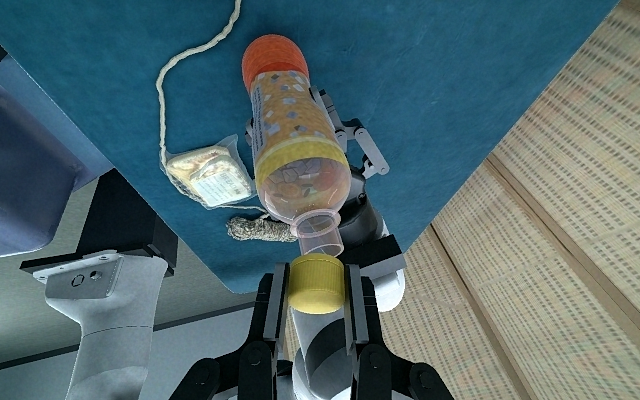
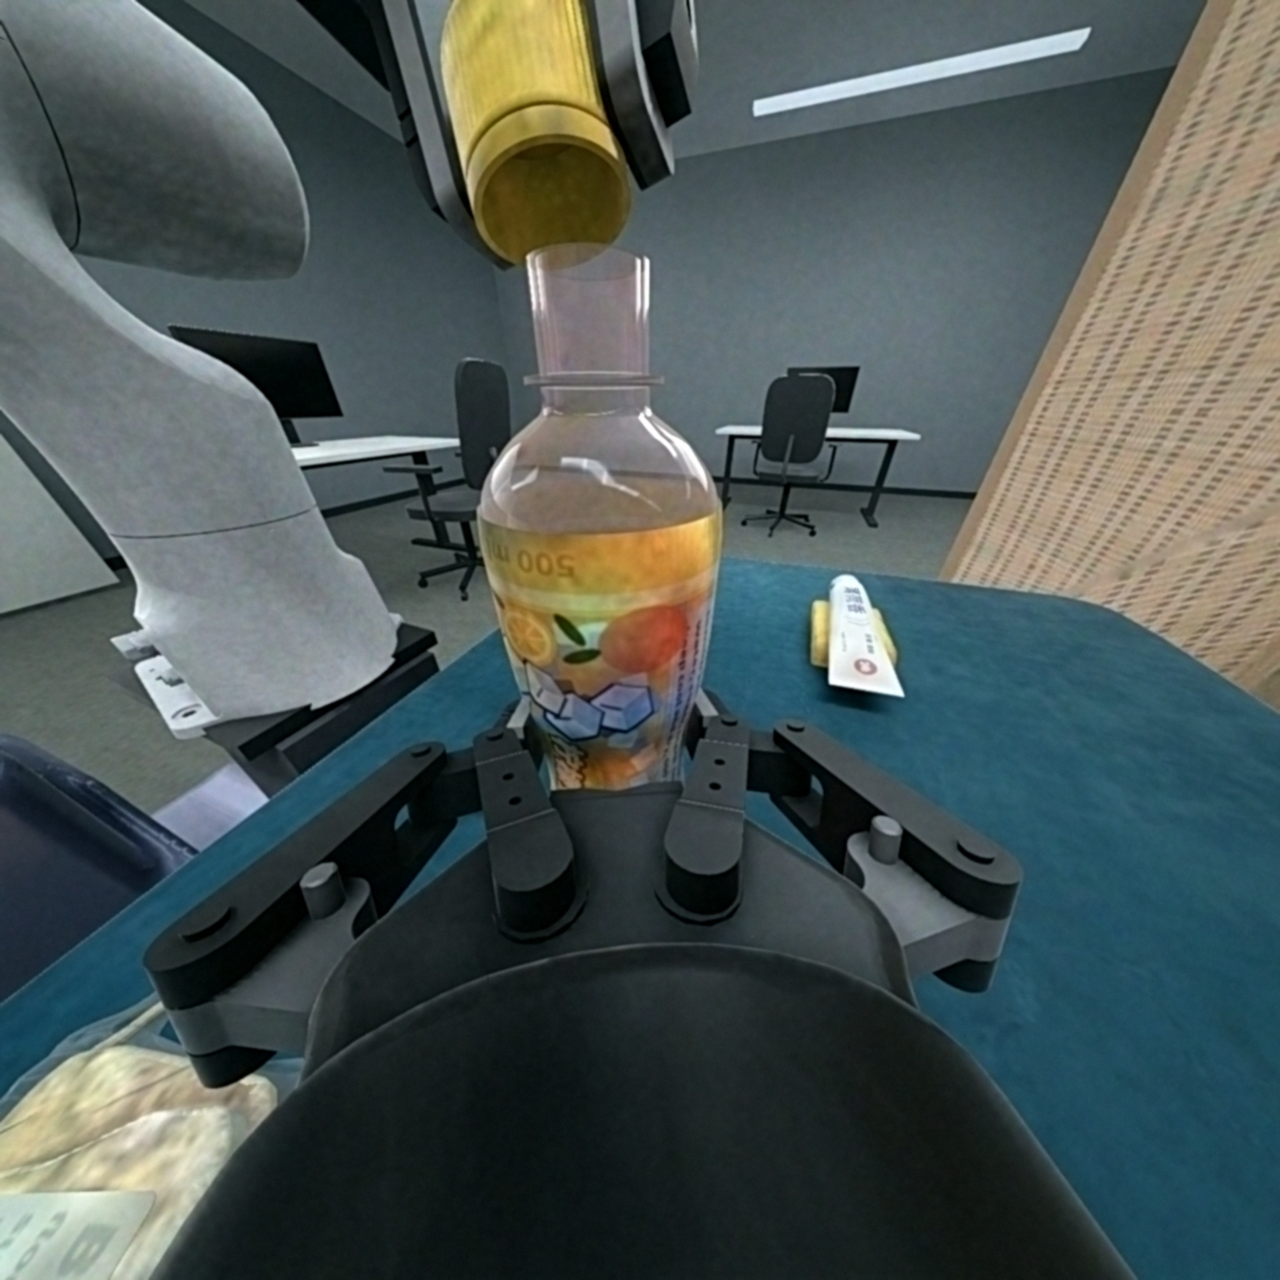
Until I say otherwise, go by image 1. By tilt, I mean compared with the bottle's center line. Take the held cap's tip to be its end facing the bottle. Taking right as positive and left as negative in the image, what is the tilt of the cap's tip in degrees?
14°

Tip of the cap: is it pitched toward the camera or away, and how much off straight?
Away, 14°

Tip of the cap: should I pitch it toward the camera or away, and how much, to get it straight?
Toward, 14°

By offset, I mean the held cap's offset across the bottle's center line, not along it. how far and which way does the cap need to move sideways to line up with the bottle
5.8 mm right

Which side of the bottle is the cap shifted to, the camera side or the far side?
The far side, 1.8 mm.

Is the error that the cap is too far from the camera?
Yes

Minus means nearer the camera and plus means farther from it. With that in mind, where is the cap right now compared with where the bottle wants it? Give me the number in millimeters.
+1.8 mm
